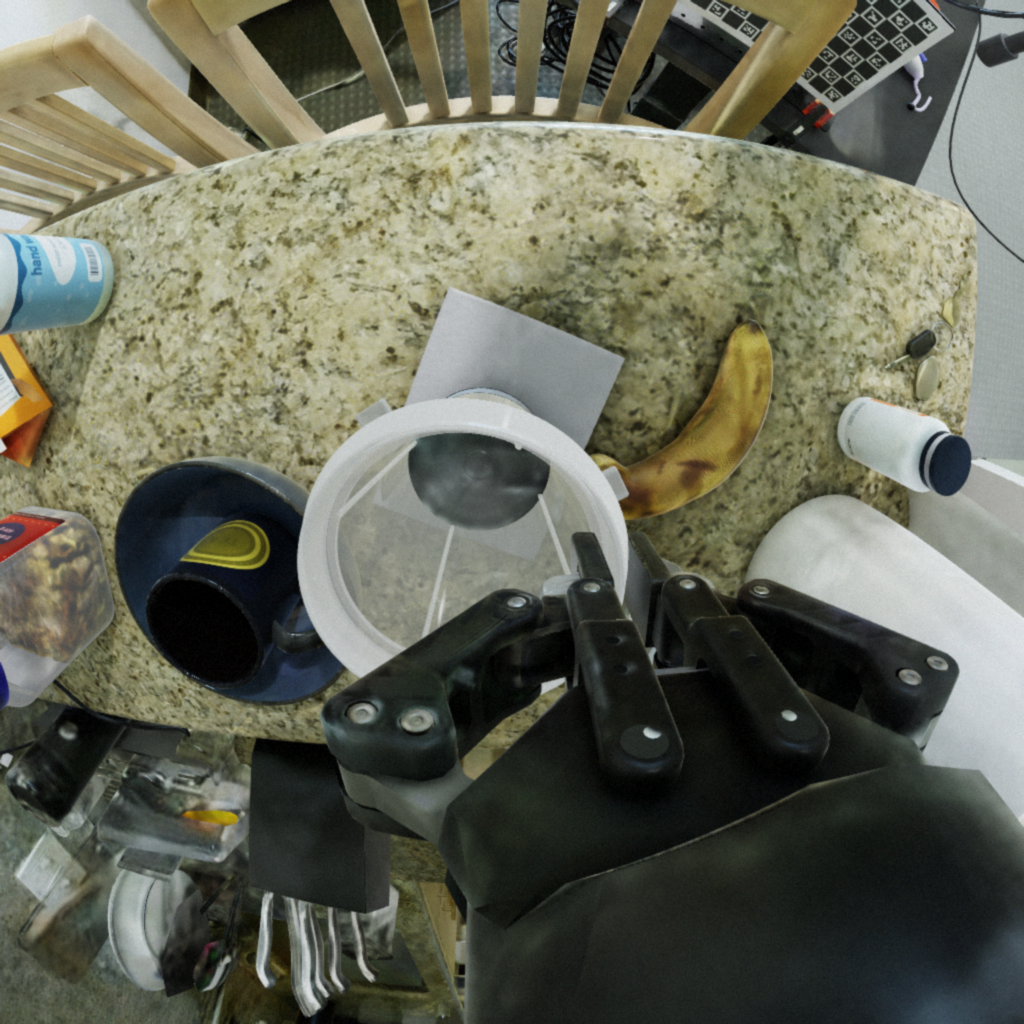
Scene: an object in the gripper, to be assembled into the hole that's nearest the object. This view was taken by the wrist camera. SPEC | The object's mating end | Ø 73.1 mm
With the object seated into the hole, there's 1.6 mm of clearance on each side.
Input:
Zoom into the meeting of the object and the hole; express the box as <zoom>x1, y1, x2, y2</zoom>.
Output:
<zoom>260, 350, 660, 750</zoom>
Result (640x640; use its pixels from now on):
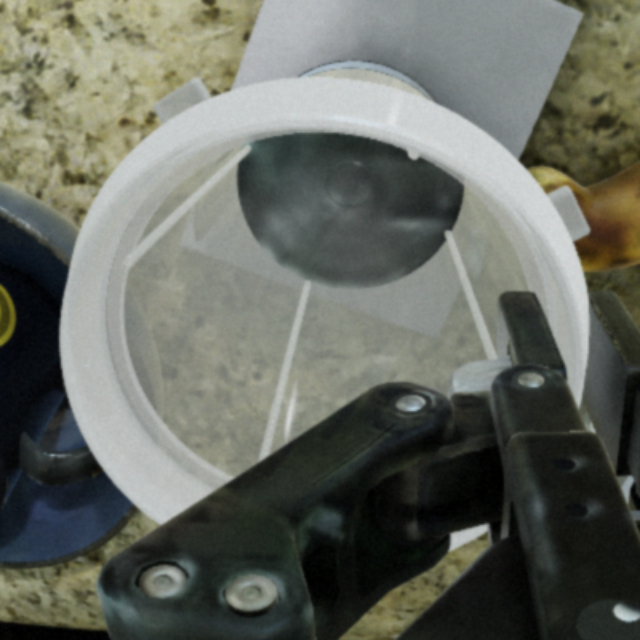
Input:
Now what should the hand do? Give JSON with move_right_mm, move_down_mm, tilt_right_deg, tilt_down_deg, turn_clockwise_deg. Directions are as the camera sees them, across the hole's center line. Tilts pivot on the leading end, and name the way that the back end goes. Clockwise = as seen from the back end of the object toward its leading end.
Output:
{"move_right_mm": -0.8, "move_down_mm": 4.7, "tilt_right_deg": 0, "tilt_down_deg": -1, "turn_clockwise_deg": 0}
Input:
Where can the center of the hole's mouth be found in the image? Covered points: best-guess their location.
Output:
[353, 160]
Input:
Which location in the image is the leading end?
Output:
[354, 158]
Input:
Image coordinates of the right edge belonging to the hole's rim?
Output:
[455, 160]
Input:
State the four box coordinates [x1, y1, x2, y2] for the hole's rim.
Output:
[253, 60, 454, 255]
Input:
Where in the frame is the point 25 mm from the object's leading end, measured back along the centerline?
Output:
[351, 177]
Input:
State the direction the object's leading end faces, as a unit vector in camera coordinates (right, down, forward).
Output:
[-0.01, -0.37, 0.93]
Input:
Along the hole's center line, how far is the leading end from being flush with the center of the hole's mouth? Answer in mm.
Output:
Unclear when looking along the axis: roughly 0 to 23 mm. A side view would help.
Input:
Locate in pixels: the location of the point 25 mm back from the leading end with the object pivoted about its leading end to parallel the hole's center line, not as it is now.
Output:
[351, 176]
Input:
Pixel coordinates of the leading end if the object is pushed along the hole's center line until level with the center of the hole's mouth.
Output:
[355, 148]
